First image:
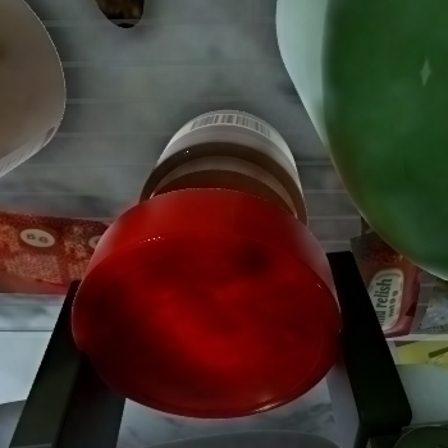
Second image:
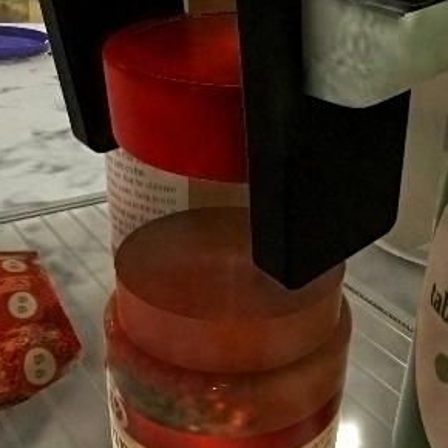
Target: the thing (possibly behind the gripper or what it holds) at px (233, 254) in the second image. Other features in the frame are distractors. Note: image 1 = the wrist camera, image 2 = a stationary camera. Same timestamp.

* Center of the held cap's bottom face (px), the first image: (213, 297)
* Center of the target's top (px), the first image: (219, 251)
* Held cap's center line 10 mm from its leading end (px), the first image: (209, 336)
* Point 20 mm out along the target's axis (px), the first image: (212, 300)
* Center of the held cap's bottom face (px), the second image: (258, 120)
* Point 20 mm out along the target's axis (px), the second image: (236, 146)
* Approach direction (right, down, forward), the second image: [-0.09, 0.88, 0.46]
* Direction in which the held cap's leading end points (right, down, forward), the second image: [-0.03, 0.85, 0.53]
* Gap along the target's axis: 24.0 mm
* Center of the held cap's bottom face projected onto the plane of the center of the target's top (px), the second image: (252, 251)
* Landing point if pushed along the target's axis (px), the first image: (221, 238)
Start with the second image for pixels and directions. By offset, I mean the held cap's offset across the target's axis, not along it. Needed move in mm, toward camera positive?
1.5 mm
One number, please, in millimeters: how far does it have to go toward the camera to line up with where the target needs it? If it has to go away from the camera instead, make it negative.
+1.5 mm
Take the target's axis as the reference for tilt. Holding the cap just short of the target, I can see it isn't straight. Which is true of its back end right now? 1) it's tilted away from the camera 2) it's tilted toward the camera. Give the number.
2
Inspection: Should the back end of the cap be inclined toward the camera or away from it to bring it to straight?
The back end should be inclined 4.1° away from the camera.
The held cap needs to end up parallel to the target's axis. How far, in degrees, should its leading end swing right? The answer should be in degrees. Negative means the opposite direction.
-3.9
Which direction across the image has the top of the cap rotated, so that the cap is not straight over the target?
Left
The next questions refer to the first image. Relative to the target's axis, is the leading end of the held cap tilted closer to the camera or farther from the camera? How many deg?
Closer, 5.3°
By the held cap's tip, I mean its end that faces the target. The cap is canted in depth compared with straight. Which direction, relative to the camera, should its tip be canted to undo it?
Away from the camera
